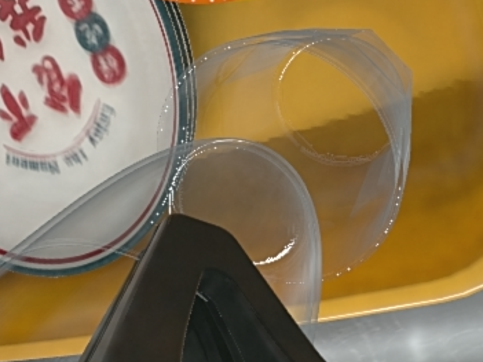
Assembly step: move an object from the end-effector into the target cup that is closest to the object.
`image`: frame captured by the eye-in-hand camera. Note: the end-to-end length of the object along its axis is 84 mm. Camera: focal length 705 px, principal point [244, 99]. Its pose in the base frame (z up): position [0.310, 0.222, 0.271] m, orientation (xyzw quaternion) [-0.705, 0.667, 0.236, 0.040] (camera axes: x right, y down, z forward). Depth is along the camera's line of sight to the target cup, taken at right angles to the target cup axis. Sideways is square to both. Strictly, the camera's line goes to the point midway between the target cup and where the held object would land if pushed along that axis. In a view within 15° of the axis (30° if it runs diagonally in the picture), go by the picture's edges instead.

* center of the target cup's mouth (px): [270, 166]
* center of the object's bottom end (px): [239, 206]
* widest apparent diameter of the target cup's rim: 249 px
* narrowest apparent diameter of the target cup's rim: 216 px
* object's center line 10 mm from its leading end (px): [229, 222]
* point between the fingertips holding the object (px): [181, 250]
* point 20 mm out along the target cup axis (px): [246, 189]
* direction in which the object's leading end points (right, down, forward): [0.31, -0.34, 0.89]
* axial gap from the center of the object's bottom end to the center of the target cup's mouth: 10.9 mm
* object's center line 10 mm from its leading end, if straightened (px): [226, 219]
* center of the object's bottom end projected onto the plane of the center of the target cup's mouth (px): [253, 193]
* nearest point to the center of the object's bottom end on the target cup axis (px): [258, 178]
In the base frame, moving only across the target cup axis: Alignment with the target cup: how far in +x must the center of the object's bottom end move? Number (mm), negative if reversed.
10.3
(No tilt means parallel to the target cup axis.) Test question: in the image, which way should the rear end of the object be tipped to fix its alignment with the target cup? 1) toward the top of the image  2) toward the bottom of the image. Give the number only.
1
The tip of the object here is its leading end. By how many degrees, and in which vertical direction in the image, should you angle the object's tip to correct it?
6° down
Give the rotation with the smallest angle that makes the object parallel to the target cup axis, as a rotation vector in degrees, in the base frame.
[-5, 4, 0]
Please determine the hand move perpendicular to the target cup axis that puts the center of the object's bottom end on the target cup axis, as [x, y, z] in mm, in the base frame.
[10.3, -6.1, 0.0]
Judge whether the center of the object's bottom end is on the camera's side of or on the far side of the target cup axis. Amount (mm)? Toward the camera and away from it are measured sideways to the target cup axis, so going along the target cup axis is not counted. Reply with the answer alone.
11.8 mm to the far side
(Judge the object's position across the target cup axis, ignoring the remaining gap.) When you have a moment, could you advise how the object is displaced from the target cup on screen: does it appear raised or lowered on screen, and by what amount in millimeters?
Lowered, 2.1 mm
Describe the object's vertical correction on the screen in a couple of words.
Move it up
